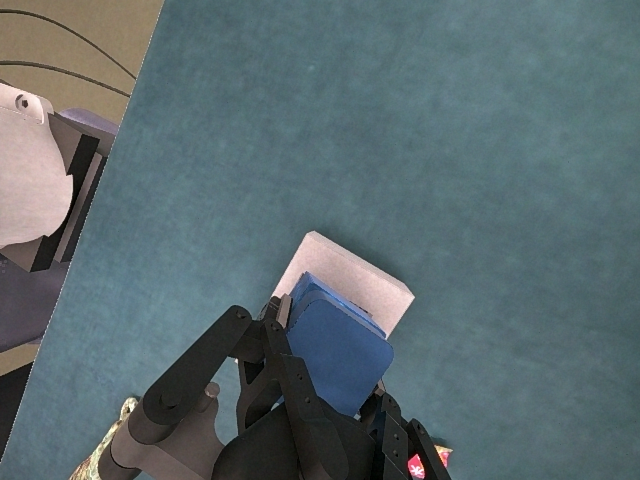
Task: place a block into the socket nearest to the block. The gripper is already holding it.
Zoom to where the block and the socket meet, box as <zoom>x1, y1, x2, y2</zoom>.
<zoom>230, 220, 460, 450</zoom>
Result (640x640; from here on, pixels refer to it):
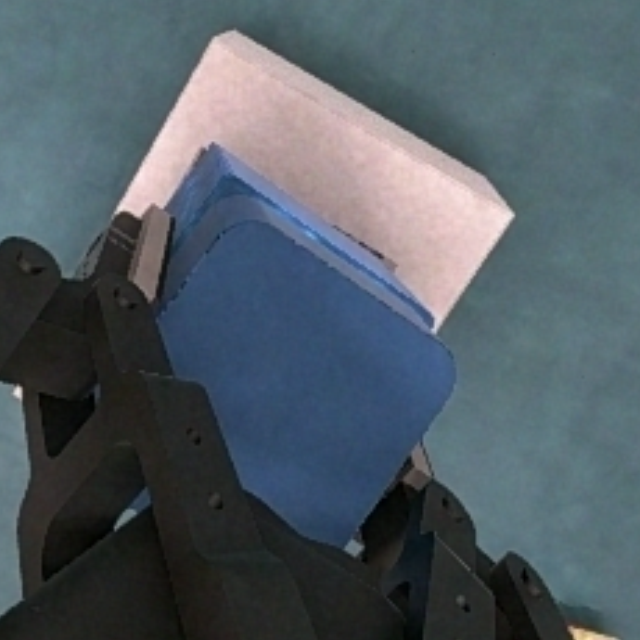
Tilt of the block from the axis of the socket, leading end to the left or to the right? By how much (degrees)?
15 degrees left
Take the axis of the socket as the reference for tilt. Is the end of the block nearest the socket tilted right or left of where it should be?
left
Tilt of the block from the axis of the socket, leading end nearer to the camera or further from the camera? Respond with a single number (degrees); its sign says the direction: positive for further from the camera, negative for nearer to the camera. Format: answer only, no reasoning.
7
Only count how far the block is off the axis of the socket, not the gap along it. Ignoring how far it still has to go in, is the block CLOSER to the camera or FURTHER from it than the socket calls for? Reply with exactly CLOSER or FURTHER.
CLOSER
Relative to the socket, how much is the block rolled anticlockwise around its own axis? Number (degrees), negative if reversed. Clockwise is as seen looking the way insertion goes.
-7
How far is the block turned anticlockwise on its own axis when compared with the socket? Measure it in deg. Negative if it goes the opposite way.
-7
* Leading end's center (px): (235, 293)
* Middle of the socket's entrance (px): (242, 296)
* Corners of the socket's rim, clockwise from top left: (201, 145), (398, 264), (282, 442), (97, 325)
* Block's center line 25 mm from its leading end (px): (248, 336)
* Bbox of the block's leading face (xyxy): [75, 140, 384, 441]
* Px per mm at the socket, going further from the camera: 3.1
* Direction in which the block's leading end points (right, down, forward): [-0.15, -0.06, 0.99]
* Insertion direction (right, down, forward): [0.13, -0.09, 0.99]
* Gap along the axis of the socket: 15.7 mm
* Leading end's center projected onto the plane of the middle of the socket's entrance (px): (243, 270)
